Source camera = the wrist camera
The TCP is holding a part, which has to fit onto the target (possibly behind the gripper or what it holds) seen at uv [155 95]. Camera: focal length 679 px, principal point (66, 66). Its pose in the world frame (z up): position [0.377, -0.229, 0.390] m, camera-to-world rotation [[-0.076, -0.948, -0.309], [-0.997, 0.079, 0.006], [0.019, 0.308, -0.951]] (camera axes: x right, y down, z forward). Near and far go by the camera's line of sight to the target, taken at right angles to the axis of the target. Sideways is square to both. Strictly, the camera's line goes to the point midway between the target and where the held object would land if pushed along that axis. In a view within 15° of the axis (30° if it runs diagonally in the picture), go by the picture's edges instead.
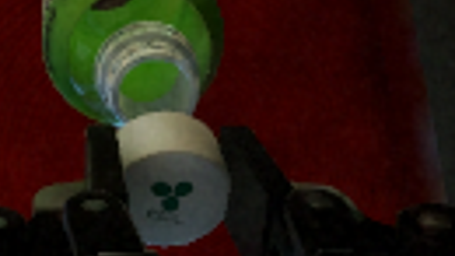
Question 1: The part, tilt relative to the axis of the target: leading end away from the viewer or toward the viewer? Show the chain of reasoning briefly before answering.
Leading end at (160, 158)
10 mm back along its center line: (166, 182)
If it were straight, that would be at (167, 176)
The difference has a component of 5.9 px away from the viewer
At about 3.63 px/mm, that's 5.9 / 3.63 = 1.6 mm
Its rear end leans asin(1.6 / 10) = 9° that way, so its leading end points toward the viewer
Final answer: Toward

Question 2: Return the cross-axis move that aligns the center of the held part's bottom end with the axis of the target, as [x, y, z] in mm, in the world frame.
[10.0, -1.7, 0.0]

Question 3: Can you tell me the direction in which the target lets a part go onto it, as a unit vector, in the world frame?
[0.00, 0.00, -1.00]

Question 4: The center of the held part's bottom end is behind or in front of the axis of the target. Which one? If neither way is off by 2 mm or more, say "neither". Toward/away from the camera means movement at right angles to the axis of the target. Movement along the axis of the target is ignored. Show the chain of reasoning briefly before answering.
Leading end at (160, 158), target at (155, 95)
Gap along the axis ≈ 19.7 mm
Pushed straight on, it lands at (150, 128)
Its miss has a component of 29.5 px away from the viewer
Scale that way ≈ 3.24 px/mm
Offset = 29.5 / 3.24 = 9.1 mm
Final answer: Behind
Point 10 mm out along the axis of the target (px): (160, 108)
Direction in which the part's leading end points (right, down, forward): [-0.02, -0.47, 0.88]
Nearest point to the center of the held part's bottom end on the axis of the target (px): (166, 122)
